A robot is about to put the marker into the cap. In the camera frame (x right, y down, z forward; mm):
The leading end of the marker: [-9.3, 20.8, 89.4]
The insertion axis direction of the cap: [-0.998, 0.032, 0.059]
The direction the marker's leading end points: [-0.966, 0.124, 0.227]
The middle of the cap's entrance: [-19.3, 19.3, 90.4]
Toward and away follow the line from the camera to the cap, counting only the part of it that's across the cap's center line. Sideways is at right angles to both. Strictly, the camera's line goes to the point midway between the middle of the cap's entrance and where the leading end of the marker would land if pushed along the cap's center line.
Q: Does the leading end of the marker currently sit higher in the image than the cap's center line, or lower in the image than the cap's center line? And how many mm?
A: lower, 1.8 mm

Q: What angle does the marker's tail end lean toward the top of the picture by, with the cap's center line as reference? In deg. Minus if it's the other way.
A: 3

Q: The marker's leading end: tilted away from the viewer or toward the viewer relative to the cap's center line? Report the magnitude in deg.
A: away, 11°
